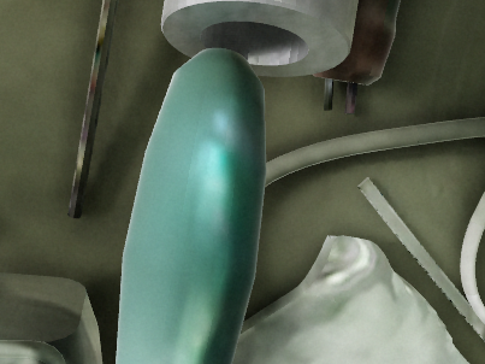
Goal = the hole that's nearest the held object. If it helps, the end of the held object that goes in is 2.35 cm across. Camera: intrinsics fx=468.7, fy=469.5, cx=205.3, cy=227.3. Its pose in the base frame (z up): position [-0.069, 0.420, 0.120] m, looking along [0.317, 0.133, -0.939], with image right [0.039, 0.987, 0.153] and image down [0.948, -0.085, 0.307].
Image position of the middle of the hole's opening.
(253, 45)
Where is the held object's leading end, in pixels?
(225, 57)
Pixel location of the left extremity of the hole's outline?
(199, 37)
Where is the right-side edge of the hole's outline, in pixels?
(308, 53)
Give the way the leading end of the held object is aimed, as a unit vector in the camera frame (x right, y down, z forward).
[0.18, -0.97, 0.16]
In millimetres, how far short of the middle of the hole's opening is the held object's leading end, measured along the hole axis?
1 mm
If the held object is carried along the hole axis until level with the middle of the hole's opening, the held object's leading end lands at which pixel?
(226, 51)
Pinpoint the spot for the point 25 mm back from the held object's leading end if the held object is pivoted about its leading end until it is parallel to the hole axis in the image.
(209, 163)
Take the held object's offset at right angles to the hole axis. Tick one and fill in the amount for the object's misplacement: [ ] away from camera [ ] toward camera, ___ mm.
Away from camera, 6 mm
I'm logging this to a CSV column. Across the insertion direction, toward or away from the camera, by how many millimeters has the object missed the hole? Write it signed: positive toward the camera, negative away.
-6
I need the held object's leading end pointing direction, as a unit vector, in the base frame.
[-0.86, 0.28, -0.42]
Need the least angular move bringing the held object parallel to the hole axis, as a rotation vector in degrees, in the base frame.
[1, 10, 3]
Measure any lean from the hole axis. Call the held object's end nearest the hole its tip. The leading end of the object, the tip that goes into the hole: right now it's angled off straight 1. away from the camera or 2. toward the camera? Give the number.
1
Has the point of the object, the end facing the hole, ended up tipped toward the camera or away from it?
Away from it
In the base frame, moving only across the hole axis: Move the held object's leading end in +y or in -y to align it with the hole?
+y
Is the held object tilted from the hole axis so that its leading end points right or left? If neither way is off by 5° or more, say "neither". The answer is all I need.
neither
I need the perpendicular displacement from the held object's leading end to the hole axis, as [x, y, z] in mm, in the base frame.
[-0.7, 4.9, 6.7]
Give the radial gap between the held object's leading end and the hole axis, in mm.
8
